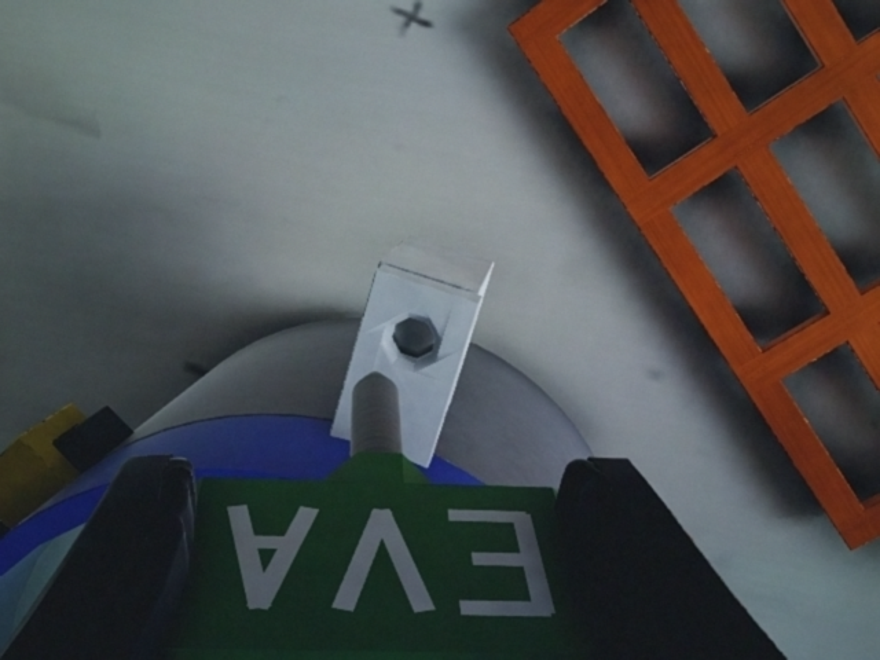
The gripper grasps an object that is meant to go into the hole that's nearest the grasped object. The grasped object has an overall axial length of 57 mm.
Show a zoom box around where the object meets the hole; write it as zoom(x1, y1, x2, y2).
zoom(200, 250, 520, 570)
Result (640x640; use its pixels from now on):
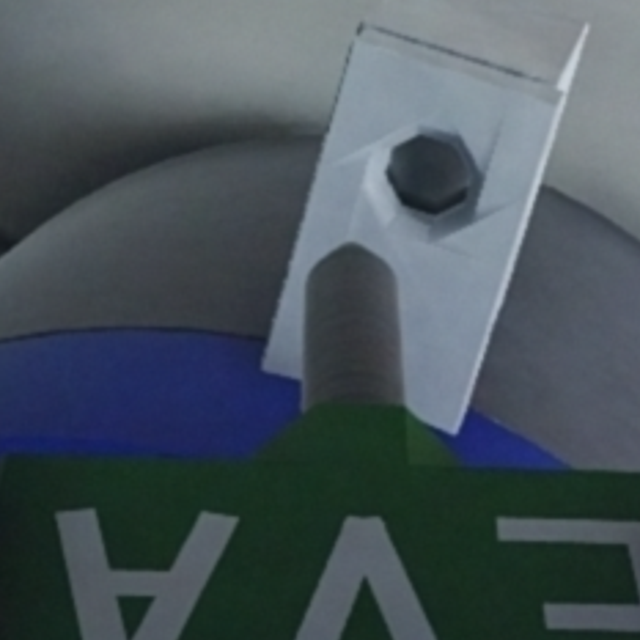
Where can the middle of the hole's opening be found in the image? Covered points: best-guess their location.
(421, 184)
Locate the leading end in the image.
(351, 254)
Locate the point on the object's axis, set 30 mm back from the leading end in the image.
(355, 522)
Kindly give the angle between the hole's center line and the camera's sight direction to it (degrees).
18°
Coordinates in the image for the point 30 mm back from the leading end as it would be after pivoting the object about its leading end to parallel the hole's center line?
(231, 426)
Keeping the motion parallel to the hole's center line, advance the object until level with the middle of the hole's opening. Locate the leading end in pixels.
(437, 130)
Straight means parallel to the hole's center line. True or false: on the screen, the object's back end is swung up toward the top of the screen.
False
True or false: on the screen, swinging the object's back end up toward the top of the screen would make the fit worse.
False
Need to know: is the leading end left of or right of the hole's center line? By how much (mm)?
Right, 1 mm
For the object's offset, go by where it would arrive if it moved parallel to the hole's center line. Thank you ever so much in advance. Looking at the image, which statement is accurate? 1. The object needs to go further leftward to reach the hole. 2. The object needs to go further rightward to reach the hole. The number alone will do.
1
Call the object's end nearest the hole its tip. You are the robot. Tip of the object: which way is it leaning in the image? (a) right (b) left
b
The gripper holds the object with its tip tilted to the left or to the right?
The tip is tilted to the left.
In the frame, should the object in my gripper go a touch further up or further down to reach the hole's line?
down
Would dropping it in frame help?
Yes
